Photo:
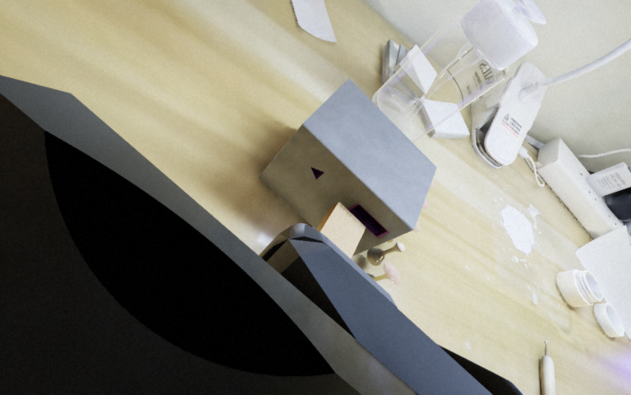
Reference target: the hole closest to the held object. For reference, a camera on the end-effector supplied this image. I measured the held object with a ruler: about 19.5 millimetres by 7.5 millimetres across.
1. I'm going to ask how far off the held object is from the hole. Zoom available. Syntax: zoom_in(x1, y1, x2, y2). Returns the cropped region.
zoom_in(300, 150, 410, 260)
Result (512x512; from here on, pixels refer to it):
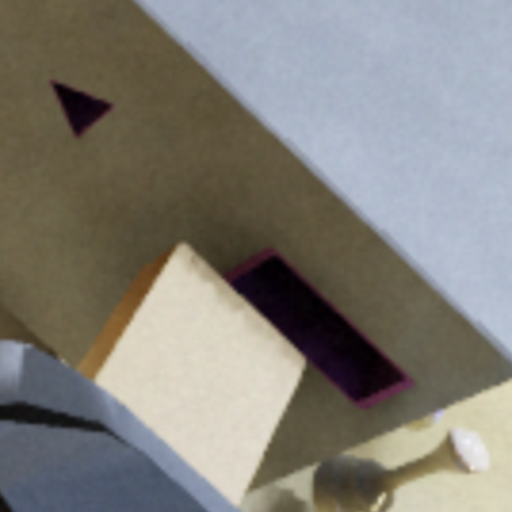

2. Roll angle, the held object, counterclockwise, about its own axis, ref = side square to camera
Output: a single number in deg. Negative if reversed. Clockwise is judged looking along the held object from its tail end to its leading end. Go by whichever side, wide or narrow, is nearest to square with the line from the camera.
-21

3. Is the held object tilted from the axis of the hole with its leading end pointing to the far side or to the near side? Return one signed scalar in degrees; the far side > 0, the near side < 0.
+4

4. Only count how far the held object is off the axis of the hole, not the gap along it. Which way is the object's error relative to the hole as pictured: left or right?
Left

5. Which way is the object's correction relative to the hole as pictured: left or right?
Right

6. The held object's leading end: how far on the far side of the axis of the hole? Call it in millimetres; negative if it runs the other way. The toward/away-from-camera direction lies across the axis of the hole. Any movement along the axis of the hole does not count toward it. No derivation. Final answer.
-2

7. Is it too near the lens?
Yes
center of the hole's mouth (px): (317, 330)
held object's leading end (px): (225, 312)
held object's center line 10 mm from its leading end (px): (191, 373)
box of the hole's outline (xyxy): [228, 254, 407, 402]
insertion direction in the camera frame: [0.46, -0.62, 0.64]
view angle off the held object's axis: 46°
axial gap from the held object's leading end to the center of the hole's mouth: 6 mm
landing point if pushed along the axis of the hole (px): (246, 276)
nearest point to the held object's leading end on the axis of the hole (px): (297, 367)
